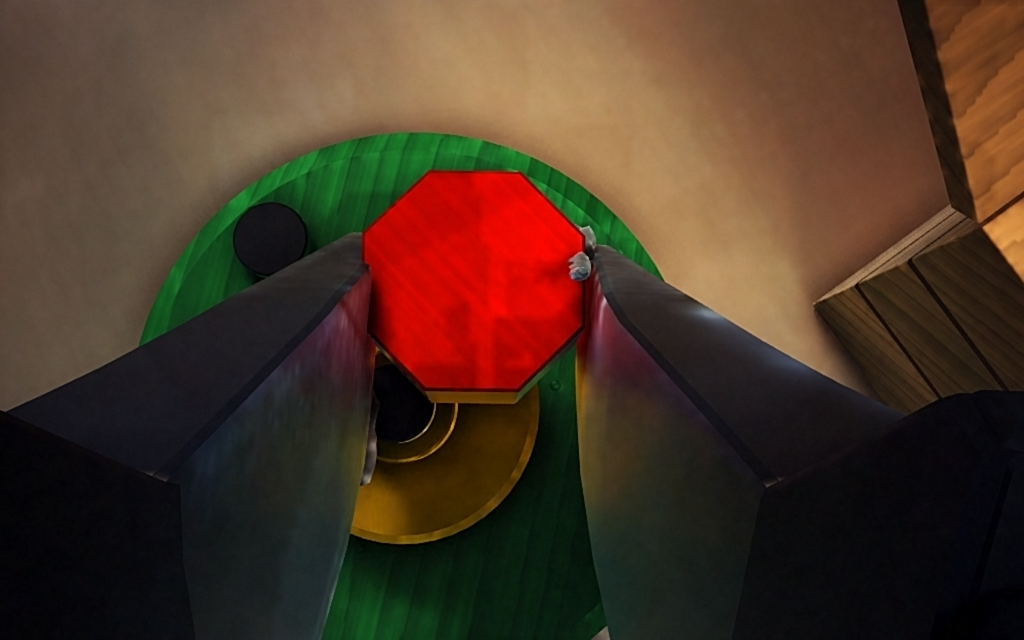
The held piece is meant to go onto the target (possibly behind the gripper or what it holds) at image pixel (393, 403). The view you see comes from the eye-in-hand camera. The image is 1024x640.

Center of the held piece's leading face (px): [474, 304]
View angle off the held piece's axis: 9°
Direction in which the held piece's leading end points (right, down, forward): [-0.02, 0.14, 0.99]

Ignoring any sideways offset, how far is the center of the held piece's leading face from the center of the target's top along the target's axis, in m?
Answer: Unclear when looking along the axis: roughly 0.000 to 0.008 m. A side view would help.
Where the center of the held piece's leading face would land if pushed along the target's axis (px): [474, 305]
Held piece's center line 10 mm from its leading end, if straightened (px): [472, 292]

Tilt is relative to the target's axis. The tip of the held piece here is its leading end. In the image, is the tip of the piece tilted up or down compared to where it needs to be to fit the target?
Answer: down

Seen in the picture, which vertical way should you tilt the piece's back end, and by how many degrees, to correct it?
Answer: Down, 2°

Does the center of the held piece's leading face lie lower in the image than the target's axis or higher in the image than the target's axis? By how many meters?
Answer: 0.010 m higher
